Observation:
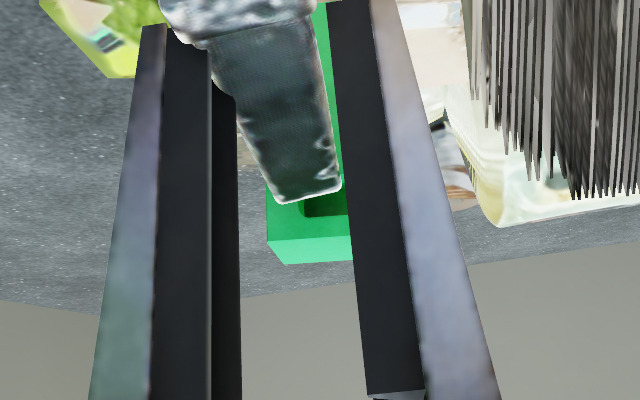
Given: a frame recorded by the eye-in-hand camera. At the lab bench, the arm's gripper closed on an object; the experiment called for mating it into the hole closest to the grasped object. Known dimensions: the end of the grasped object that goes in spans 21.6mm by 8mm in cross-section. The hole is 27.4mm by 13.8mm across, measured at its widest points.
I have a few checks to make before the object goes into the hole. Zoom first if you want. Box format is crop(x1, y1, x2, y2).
crop(220, 30, 440, 250)
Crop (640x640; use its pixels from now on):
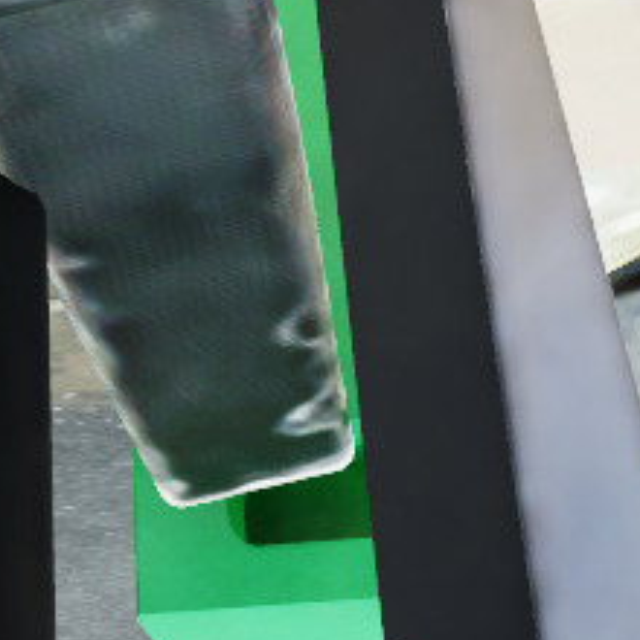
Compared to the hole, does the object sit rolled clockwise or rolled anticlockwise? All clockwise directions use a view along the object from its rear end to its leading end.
anticlockwise
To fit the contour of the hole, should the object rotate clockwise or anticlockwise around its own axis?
clockwise
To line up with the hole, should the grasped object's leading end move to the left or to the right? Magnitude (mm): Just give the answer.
right, 9 mm
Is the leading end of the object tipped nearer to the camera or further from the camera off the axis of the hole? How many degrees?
nearer, 1 degree
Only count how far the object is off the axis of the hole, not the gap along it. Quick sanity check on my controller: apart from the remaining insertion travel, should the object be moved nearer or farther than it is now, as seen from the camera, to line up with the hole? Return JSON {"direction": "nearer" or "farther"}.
{"direction": "nearer"}
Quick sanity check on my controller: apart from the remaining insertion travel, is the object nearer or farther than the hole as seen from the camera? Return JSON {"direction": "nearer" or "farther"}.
{"direction": "farther"}
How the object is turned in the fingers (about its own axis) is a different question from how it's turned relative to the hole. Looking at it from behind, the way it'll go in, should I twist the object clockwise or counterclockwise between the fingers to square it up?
clockwise
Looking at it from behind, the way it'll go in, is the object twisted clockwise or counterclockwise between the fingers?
counterclockwise
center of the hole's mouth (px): [349, 478]
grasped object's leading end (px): [257, 461]
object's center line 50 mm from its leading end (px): [183, 255]
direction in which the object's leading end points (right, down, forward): [0.10, 0.32, 0.94]
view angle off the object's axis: 21 degrees
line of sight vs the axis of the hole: 18 degrees
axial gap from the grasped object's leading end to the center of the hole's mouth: 2 mm
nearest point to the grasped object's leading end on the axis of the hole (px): [347, 471]
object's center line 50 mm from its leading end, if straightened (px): [185, 266]
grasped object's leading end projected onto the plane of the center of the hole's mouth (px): [259, 468]
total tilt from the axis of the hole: 1 degree
